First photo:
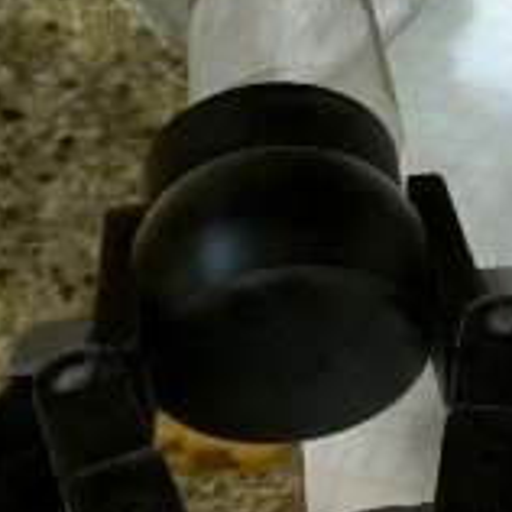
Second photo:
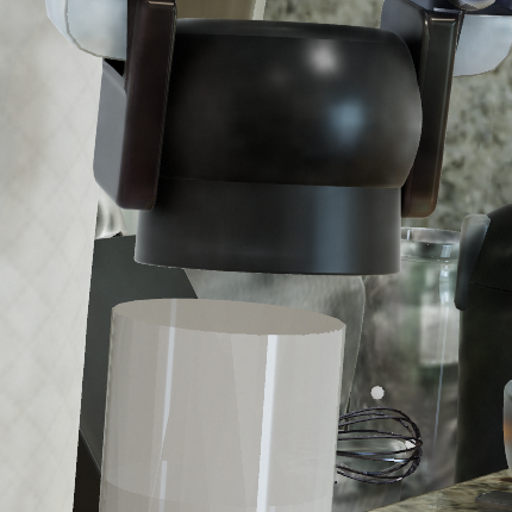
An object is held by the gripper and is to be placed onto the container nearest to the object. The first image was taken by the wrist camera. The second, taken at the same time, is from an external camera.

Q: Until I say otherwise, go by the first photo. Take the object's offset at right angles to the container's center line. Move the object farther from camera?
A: Yes
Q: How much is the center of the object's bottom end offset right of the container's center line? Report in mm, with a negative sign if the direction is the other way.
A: -6
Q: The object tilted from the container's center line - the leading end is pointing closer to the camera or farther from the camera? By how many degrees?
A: closer, 5 deg
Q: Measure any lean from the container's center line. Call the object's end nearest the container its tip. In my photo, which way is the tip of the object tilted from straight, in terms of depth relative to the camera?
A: Toward the camera
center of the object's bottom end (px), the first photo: (271, 176)
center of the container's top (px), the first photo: (298, 149)
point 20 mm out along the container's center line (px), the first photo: (308, 221)
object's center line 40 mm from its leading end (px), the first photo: (289, 358)
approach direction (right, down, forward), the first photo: [-0.15, -0.58, 0.80]
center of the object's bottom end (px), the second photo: (267, 267)
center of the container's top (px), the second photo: (229, 316)
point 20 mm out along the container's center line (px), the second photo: (237, 205)
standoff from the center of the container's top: 9 mm
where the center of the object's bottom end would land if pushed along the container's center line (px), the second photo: (264, 318)
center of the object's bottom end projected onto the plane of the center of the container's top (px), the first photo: (268, 144)
